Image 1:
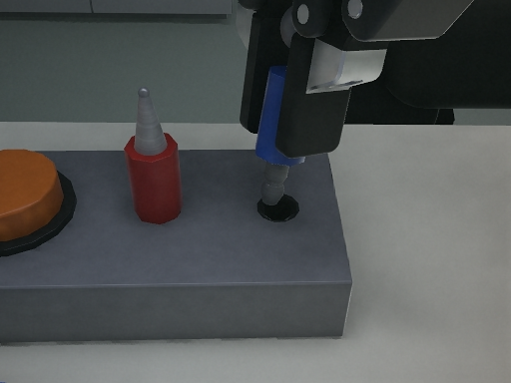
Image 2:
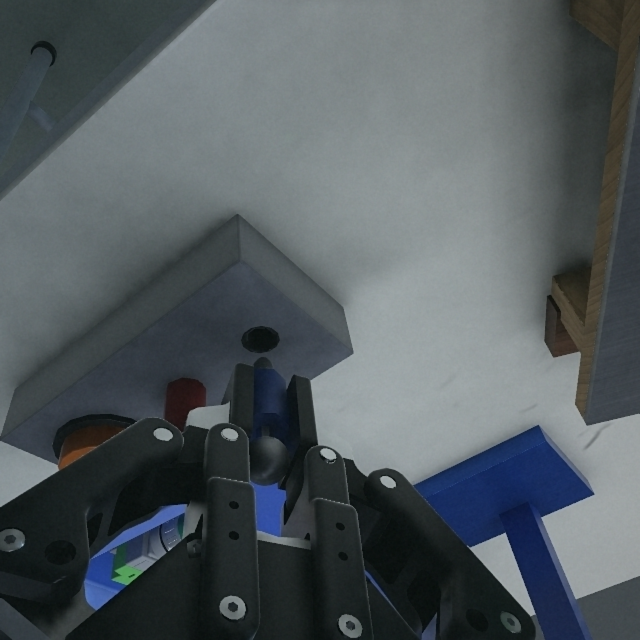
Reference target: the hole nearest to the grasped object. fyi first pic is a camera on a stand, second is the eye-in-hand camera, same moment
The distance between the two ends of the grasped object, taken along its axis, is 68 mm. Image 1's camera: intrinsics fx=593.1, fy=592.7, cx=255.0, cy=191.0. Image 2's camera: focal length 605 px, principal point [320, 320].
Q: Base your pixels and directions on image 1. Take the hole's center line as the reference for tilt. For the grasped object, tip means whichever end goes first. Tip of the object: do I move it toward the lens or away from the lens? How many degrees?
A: Away from the lens, 15.1°
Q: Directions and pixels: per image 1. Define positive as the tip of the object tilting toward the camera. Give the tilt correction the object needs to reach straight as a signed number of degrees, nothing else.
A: -15.1
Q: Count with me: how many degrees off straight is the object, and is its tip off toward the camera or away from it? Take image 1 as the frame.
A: 15.1 degrees, toward the camera.
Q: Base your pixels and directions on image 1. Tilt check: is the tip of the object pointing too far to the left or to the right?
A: left
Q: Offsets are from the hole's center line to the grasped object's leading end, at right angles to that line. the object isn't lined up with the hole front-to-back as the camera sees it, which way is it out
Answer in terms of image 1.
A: forward, toward the camera
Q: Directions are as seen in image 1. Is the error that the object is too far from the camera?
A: No
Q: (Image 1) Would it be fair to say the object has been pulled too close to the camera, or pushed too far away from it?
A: pulled
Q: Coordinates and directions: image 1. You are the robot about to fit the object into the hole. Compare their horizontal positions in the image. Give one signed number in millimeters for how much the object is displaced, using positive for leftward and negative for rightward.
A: +3 mm
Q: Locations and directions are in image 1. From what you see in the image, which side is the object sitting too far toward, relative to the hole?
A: The left
